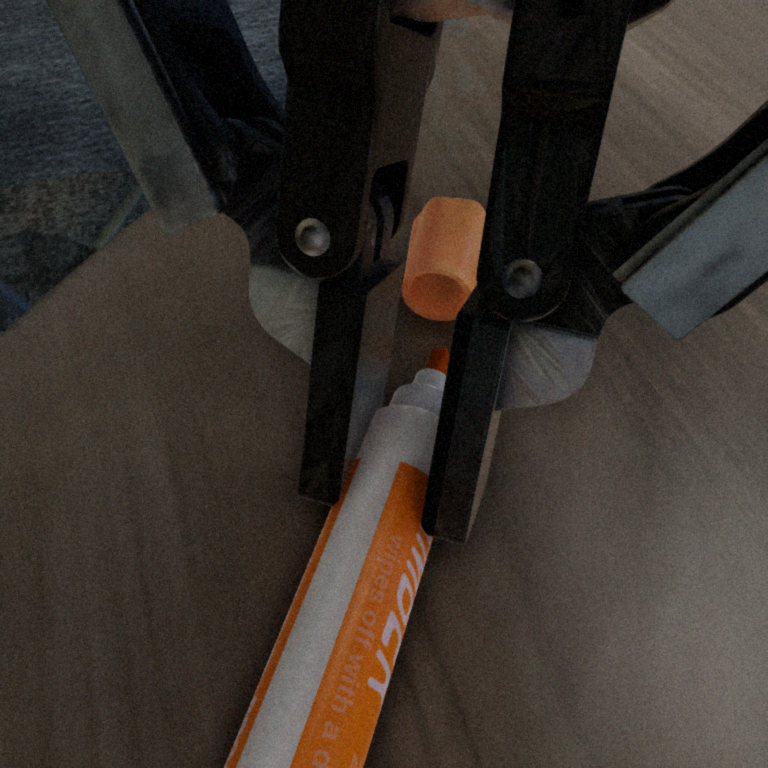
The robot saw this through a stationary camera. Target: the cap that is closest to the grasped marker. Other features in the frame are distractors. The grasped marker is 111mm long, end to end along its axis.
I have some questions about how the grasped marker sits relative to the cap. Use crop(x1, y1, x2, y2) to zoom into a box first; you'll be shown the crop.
crop(310, 280, 600, 570)
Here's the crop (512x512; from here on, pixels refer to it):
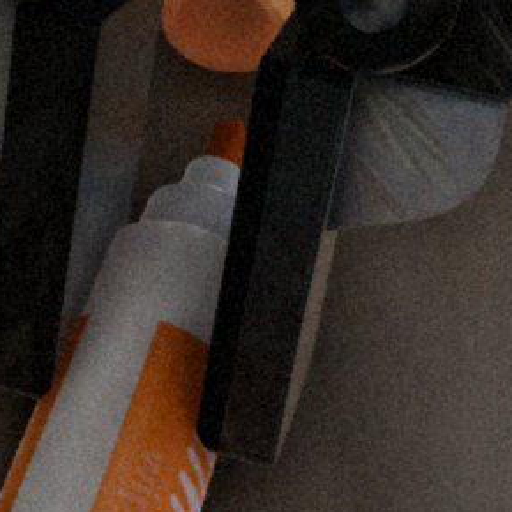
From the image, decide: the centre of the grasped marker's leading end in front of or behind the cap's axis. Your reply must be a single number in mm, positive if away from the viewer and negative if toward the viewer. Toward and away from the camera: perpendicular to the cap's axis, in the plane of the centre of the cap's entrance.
-2.7
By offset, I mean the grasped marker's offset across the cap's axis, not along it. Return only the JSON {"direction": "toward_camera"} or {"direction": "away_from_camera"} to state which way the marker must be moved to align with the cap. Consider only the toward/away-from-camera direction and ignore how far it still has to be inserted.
{"direction": "away_from_camera"}
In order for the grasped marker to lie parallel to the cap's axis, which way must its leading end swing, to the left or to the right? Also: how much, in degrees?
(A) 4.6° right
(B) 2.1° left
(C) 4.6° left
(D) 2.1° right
C
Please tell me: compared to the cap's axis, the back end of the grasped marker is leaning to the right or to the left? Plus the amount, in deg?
Left, 4.6°
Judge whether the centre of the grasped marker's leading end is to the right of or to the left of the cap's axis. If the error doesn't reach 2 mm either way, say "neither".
Right
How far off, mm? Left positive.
-4.2 mm
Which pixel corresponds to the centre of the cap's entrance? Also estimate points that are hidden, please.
(223, 28)
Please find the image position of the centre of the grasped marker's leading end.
(234, 129)
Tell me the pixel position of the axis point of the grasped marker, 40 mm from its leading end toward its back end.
(122, 443)
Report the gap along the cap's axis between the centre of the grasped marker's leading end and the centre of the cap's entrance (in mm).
17.5 mm
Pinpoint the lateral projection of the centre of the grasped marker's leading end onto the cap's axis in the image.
(194, 135)
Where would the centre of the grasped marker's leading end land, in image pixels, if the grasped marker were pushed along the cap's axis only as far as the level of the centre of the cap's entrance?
(260, 21)
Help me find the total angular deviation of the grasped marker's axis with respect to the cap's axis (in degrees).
4.7°
